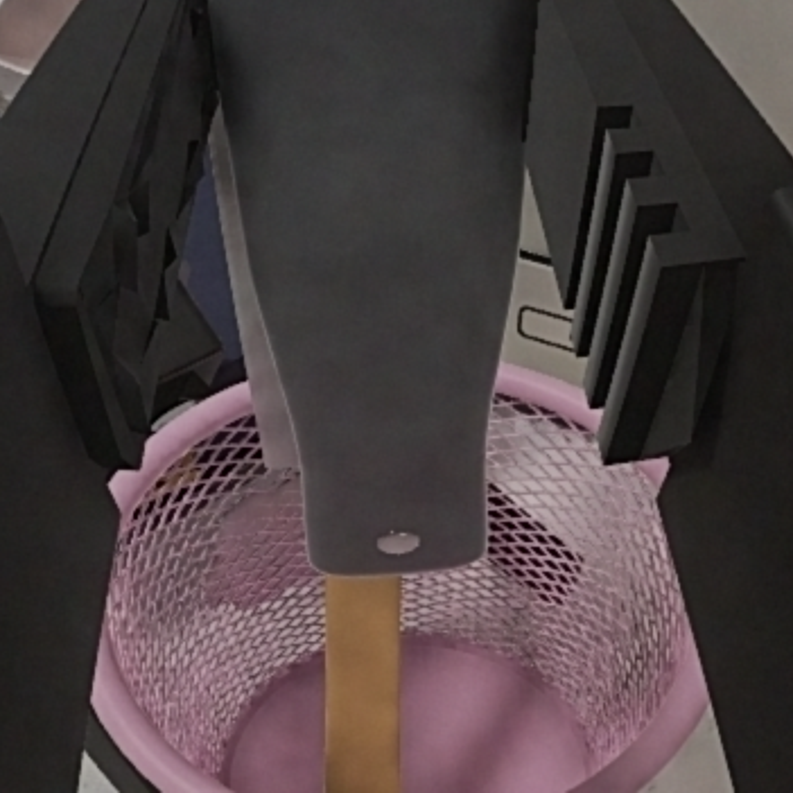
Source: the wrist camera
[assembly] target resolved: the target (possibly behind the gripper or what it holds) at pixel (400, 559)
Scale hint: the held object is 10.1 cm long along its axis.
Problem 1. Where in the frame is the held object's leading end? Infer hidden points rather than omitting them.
(397, 553)
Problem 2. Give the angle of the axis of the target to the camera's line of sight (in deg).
34
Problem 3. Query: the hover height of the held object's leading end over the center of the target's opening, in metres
0.0021
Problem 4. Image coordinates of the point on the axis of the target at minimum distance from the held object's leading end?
(400, 550)
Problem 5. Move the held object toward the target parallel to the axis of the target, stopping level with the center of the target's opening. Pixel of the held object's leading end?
(397, 562)
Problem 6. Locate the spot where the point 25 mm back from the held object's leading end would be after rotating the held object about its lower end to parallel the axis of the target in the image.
(393, 431)
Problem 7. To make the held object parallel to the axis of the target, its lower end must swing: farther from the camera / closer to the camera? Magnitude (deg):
3° closer
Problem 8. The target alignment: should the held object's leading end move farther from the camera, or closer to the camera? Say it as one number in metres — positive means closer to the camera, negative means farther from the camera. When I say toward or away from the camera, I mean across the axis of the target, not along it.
-0.0005
